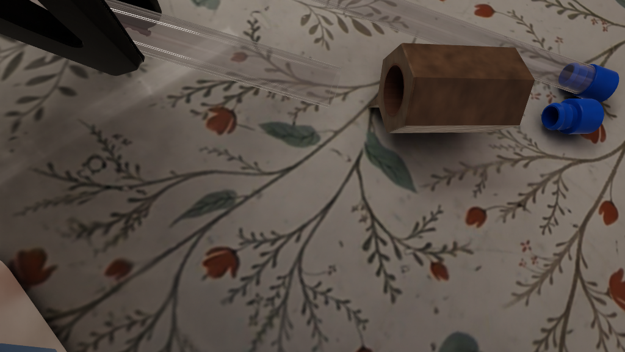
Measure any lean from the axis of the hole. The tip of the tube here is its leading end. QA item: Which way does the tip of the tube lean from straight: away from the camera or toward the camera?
The tip leans 6° toward the camera.
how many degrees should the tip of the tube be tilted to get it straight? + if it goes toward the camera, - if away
-6°
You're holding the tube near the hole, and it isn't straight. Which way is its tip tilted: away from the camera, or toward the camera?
toward
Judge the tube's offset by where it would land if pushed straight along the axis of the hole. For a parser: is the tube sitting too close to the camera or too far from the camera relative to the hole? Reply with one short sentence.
It is too close to the camera.
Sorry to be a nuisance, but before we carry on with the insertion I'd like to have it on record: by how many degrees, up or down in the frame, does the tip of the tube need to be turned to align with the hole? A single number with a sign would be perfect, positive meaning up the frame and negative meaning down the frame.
+15°
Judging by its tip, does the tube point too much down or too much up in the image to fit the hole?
down
